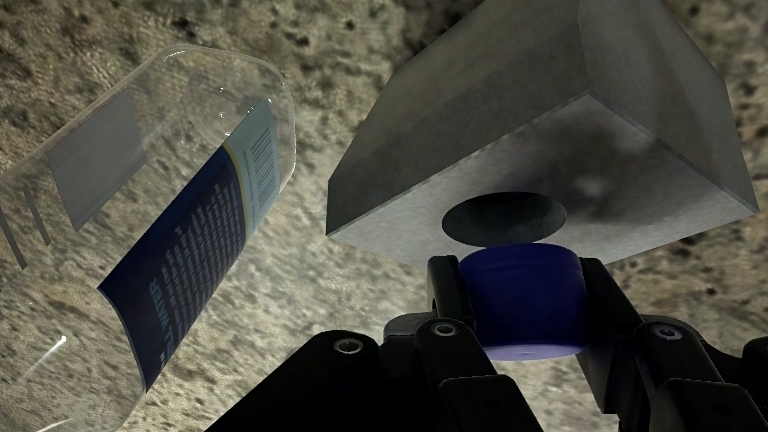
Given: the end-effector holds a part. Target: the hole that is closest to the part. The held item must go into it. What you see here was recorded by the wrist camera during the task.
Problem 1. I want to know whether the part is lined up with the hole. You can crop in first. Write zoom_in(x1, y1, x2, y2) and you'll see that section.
zoom_in(390, 110, 650, 370)
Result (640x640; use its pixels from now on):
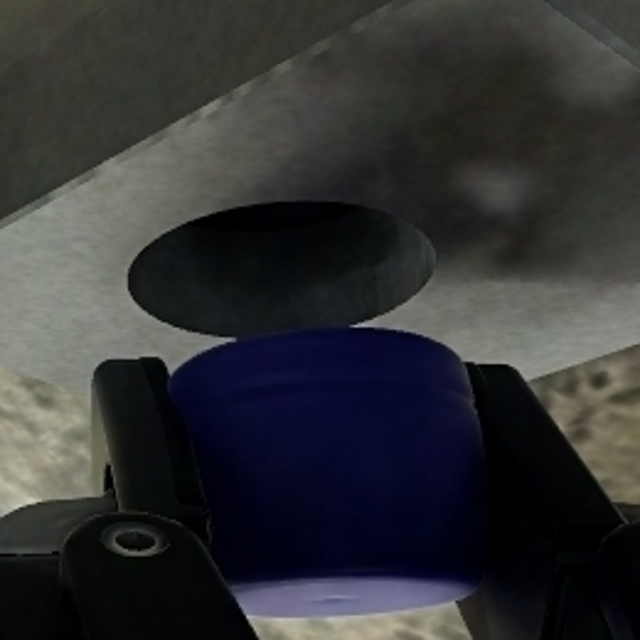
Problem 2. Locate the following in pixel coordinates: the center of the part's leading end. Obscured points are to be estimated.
(311, 367)
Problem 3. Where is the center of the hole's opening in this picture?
(279, 276)
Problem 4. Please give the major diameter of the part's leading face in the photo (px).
298 px
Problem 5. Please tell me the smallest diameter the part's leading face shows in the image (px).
82 px
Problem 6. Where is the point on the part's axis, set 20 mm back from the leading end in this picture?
(330, 565)
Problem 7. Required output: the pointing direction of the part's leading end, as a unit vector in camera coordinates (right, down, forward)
[-0.02, -0.93, 0.35]
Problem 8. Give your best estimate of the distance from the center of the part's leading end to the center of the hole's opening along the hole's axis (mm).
11.1 mm
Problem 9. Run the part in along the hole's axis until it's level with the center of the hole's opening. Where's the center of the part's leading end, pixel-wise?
(301, 271)
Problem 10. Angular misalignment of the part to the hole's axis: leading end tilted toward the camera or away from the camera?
toward
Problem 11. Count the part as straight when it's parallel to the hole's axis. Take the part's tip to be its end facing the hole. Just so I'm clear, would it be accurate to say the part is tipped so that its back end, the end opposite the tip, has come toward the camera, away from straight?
No
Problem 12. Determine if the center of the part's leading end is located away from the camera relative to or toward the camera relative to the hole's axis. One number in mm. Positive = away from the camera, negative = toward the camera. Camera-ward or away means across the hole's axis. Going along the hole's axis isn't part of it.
-0.7
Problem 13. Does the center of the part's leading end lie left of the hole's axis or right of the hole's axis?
right
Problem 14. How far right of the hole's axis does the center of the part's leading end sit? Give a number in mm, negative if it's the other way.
2.4
